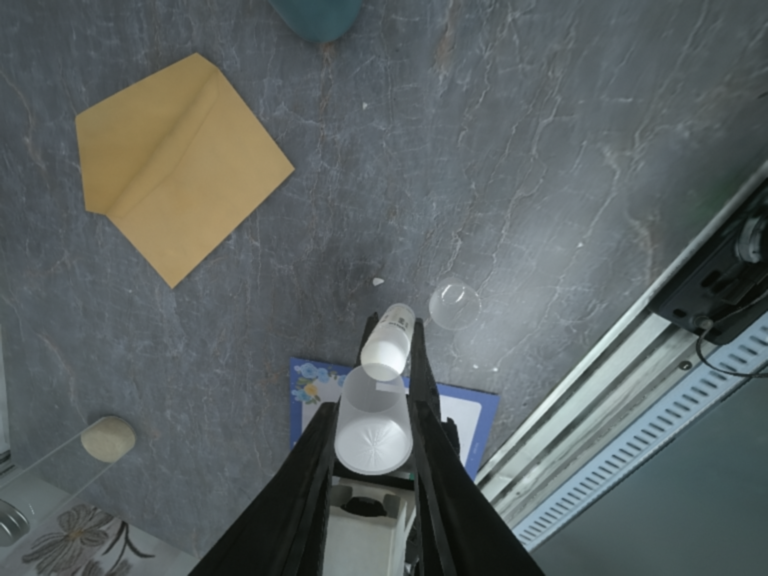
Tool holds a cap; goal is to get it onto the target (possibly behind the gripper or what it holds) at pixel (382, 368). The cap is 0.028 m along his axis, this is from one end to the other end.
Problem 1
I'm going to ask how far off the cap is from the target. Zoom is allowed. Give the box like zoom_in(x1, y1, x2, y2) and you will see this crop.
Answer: zoom_in(290, 320, 450, 480)
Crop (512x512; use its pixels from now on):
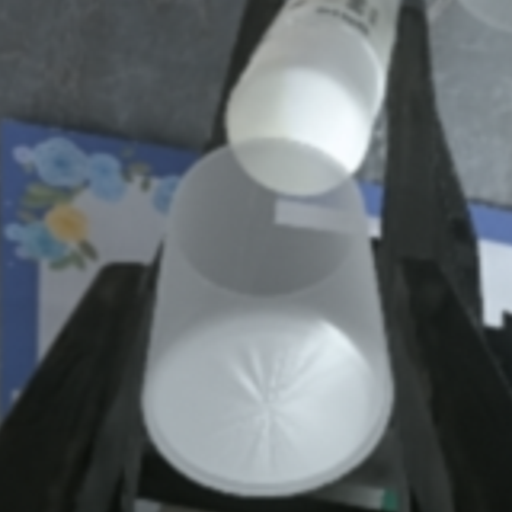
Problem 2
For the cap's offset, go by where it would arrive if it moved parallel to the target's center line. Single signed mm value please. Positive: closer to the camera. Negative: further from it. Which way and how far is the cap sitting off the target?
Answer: 5
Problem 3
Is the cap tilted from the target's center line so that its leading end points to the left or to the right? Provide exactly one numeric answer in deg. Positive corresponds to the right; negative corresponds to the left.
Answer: -11
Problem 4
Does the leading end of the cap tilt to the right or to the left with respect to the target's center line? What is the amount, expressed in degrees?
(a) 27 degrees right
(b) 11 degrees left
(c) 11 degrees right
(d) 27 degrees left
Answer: b
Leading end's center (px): [267, 221]
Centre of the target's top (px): [295, 153]
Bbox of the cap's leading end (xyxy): [168, 136, 365, 300]
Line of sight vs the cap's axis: 39 degrees
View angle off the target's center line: 36 degrees
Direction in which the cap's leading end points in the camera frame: [-0.04, -0.32, 0.95]
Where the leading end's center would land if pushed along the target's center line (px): [296, 123]
